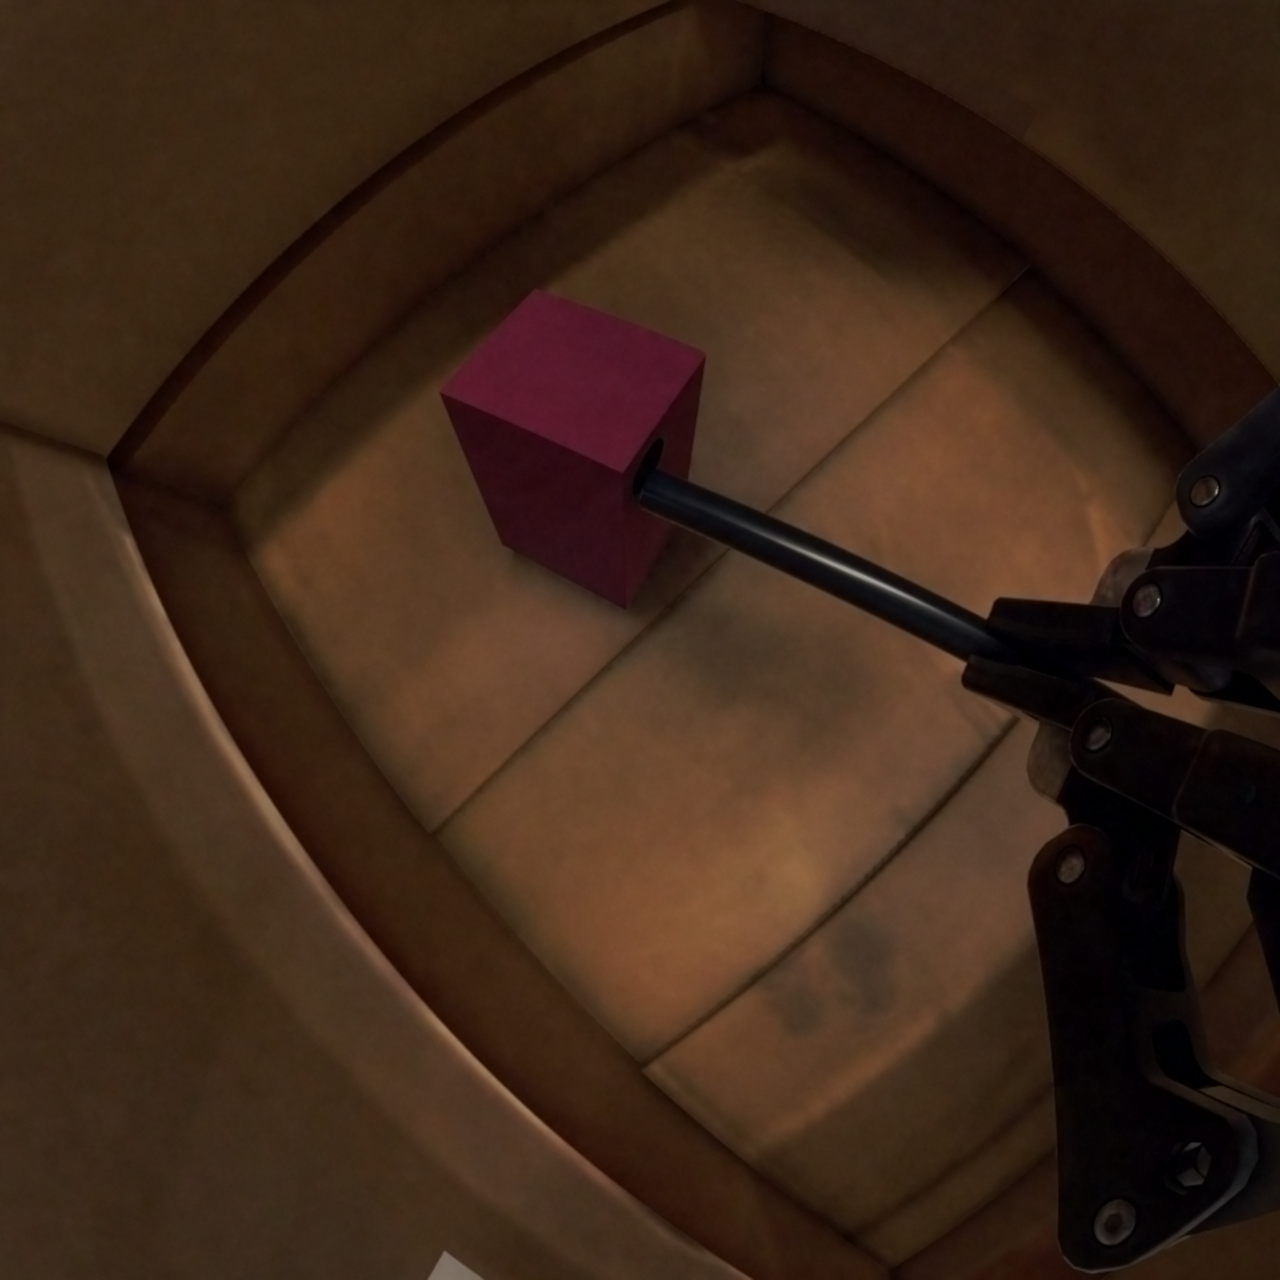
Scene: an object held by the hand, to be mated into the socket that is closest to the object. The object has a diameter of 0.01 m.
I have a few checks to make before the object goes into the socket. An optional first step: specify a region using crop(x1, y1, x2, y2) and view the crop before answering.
crop(540, 390, 760, 610)
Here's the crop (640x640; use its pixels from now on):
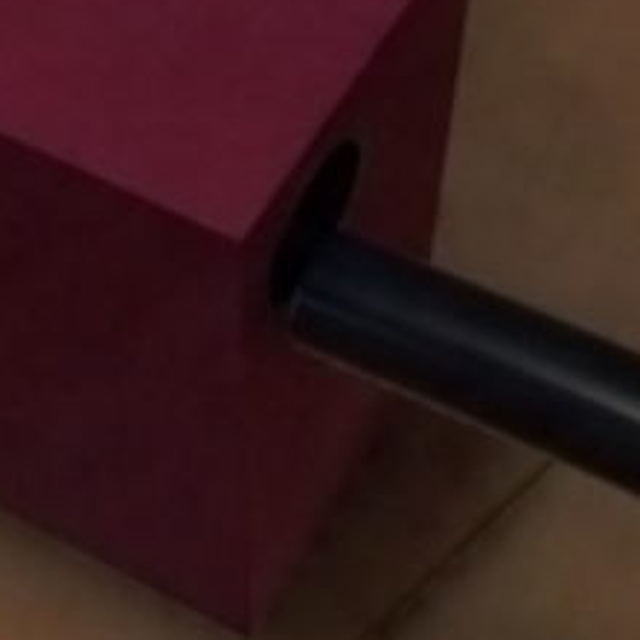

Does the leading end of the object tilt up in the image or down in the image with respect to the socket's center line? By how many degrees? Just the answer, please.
3° down

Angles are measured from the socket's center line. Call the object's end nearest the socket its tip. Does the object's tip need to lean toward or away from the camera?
It needs to lean toward the camera.

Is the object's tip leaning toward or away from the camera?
It's leaning away from the camera.

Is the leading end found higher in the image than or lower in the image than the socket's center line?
Lower

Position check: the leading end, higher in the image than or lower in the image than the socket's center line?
Lower

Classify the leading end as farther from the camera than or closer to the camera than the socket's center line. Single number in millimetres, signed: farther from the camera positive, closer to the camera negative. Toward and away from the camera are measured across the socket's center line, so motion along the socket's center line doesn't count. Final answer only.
-1.0

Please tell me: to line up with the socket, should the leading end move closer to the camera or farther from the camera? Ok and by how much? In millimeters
1.0 mm farther

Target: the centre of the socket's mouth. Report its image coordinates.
[315, 222]

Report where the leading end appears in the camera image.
[319, 287]

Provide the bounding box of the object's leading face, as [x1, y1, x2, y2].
[285, 227, 351, 346]

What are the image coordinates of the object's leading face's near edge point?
[296, 277]

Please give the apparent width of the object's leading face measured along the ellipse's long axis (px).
128

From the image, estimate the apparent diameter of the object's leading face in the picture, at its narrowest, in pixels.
47

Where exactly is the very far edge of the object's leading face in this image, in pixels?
[340, 295]

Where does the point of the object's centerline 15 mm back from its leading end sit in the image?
[491, 359]

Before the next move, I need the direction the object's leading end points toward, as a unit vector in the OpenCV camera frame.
[-0.85, -0.44, 0.29]

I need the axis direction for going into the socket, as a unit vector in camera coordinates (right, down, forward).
[-0.87, -0.47, 0.14]

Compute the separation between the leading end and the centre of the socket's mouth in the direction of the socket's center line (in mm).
2.7

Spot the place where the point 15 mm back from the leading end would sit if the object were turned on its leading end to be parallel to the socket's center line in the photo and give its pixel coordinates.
[492, 372]

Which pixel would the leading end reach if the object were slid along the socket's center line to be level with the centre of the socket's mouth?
[288, 272]
